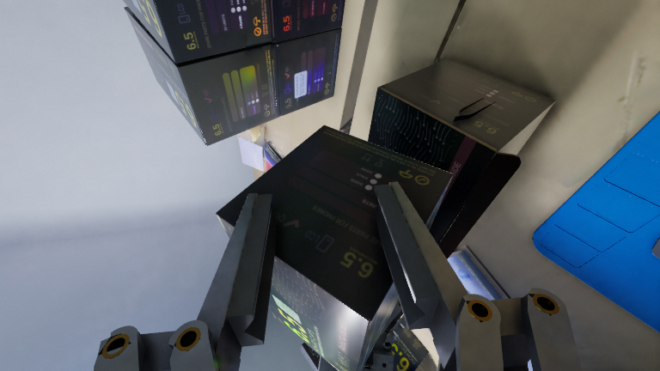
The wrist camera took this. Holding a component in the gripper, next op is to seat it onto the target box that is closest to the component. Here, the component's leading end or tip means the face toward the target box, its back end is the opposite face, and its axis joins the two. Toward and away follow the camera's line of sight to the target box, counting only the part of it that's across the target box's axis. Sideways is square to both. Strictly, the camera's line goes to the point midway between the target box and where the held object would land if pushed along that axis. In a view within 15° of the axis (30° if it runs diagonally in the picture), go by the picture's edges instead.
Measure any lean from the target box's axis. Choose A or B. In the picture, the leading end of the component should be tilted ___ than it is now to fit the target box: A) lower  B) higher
A

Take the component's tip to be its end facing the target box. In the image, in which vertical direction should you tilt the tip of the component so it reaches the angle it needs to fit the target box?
Down

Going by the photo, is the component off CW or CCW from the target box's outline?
It's off 4° CCW.

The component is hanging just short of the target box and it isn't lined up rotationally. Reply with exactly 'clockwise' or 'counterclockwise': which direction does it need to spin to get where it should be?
clockwise

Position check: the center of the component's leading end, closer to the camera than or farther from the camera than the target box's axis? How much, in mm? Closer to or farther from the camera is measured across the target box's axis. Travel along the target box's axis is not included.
Farther, 16.2 mm

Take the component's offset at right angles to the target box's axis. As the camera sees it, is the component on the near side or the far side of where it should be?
the far side

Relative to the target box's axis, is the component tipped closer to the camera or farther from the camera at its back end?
Closer

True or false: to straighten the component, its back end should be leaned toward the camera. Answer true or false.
false

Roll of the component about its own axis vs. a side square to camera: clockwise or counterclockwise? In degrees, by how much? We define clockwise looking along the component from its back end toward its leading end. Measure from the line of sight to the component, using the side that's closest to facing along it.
Counterclockwise, 15 deg

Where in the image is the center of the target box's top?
(399, 198)

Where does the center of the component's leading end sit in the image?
(370, 222)

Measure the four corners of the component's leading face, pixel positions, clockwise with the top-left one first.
(323, 124), (454, 173), (403, 290), (330, 246)

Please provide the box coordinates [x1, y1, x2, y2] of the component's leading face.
[323, 124, 454, 290]

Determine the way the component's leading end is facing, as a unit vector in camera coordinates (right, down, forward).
[0.57, -0.61, 0.55]

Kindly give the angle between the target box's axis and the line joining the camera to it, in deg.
52 deg

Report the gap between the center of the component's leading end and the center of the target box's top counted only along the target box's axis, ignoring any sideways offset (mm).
29.0 mm

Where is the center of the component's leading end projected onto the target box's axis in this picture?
(377, 214)

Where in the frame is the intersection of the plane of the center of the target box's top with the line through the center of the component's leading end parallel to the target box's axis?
(392, 206)
